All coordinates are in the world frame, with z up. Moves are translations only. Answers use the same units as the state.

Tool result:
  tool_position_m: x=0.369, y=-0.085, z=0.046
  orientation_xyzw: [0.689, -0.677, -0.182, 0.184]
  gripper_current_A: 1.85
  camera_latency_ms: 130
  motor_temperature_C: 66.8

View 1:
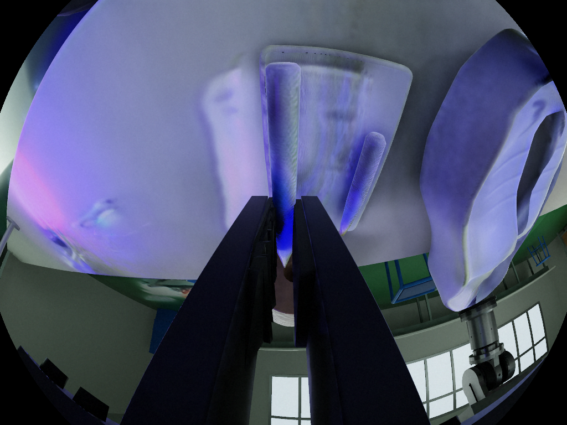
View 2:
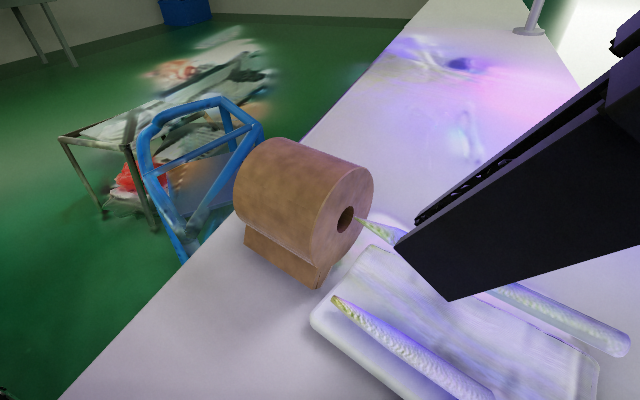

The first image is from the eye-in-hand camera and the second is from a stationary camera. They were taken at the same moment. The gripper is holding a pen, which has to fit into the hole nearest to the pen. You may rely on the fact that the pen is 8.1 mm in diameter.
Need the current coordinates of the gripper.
x=0.369, y=-0.085, z=0.046
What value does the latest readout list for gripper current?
1.85 A
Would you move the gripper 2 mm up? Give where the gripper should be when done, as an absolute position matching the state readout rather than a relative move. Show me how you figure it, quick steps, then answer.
Now at x=0.369, y=-0.085, z=0.046
Move by x=0.000, y=0.000, z=0.002
x: 0.369 + 0.000 = 0.369
y: -0.085 + 0.000 = -0.085
z: 0.046 + 0.002 = 0.048
Answer: x=0.369, y=-0.085, z=0.048
